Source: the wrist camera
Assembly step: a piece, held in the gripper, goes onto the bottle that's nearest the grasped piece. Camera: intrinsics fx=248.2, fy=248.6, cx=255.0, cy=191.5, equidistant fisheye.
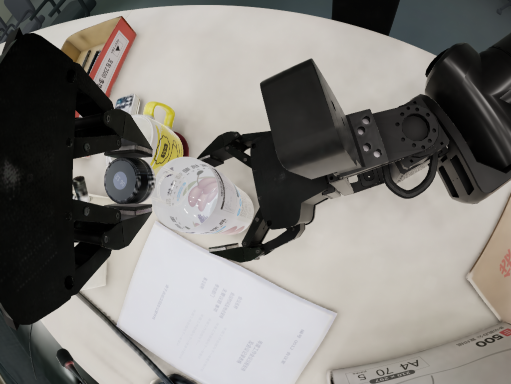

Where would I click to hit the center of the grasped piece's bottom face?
[136, 180]
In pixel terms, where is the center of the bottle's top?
[159, 183]
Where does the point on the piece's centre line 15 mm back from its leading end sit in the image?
[124, 180]
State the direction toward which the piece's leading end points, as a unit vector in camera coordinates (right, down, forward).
[0.11, -0.03, 0.99]
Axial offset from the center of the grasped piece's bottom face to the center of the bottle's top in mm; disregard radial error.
9 mm
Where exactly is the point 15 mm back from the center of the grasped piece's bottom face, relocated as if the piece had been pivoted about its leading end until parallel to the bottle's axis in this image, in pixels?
[123, 175]
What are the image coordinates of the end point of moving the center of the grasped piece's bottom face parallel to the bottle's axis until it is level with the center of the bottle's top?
[143, 183]
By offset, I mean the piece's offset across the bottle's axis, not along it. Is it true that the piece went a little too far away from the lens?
Yes
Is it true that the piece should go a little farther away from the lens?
No
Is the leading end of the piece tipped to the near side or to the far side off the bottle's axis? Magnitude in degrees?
8.1° to the far side
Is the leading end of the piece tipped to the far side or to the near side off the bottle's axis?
Far side
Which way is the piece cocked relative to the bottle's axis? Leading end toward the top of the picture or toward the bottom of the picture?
Up
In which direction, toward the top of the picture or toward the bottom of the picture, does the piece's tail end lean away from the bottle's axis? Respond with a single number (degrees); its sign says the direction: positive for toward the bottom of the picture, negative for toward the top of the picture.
9.8
